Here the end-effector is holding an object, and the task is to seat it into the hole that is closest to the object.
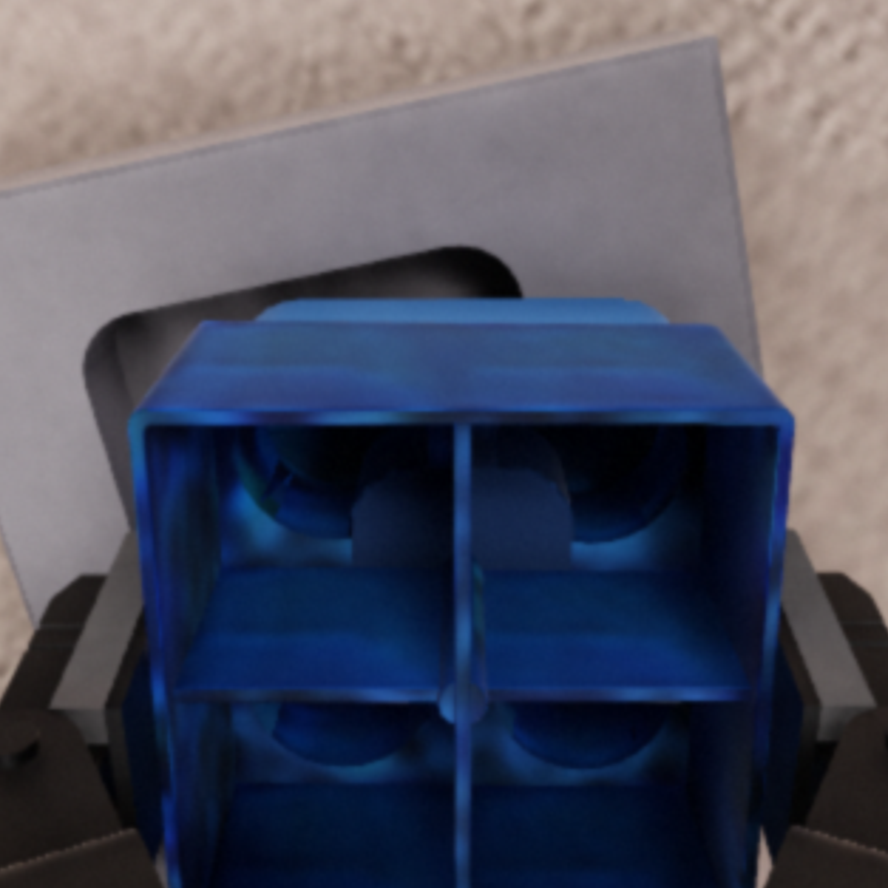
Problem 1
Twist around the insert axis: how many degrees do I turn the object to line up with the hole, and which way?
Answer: 12°, counterclockwise
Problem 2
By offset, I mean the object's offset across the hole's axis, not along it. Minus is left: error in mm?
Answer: 17 mm
